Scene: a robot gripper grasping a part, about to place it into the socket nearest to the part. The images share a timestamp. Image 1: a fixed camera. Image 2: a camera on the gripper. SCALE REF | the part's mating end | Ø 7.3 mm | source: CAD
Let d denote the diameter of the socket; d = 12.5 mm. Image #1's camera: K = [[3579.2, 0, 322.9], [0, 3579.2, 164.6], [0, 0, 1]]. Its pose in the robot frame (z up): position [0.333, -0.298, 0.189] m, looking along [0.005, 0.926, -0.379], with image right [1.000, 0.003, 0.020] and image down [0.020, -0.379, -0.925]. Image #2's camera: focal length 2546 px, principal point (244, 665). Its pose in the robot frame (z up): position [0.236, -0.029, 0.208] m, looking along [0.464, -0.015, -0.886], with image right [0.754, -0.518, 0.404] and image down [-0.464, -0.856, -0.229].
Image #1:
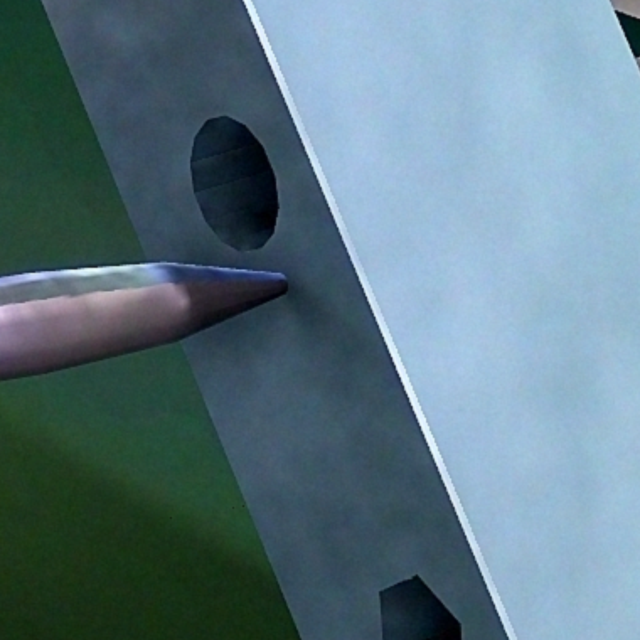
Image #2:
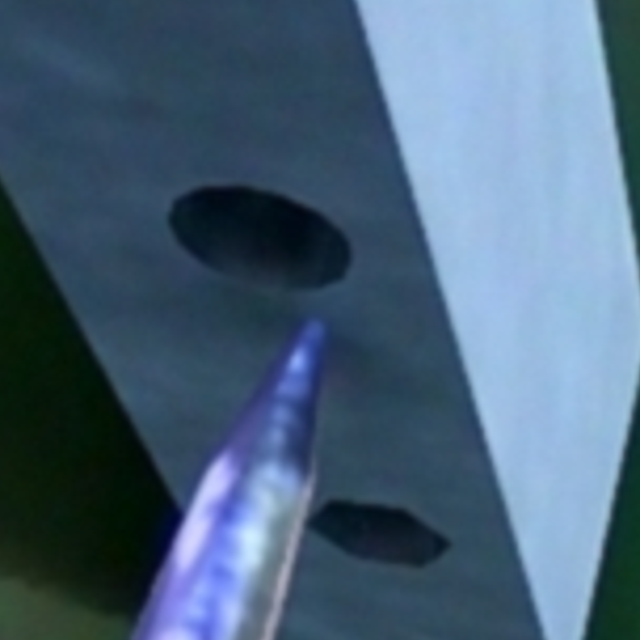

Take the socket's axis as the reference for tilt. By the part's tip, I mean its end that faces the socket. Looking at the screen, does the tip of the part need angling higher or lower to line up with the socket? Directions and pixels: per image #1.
Higher
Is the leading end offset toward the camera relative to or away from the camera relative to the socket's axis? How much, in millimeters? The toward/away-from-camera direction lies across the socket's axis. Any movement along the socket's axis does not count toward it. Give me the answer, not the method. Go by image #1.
3.1 mm toward
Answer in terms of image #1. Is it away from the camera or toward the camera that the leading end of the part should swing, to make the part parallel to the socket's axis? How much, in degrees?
2° away
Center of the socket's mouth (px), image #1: (233, 184)
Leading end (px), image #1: (282, 284)
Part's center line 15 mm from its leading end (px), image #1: (135, 307)
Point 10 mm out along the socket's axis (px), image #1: (143, 211)
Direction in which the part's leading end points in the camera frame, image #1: [0.82, -0.11, 0.56]
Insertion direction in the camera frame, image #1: [0.77, -0.23, 0.60]
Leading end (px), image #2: (313, 327)
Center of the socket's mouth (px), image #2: (260, 239)
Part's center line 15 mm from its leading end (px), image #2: (249, 507)
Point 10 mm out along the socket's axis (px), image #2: (222, 373)
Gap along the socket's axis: 0.5 mm
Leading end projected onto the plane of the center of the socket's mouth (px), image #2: (314, 321)
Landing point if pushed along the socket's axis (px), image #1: (286, 282)
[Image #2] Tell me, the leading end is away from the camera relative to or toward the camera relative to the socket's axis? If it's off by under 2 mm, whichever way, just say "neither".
Away
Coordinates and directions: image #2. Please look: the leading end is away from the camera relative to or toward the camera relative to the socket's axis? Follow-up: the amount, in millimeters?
8.8 mm away
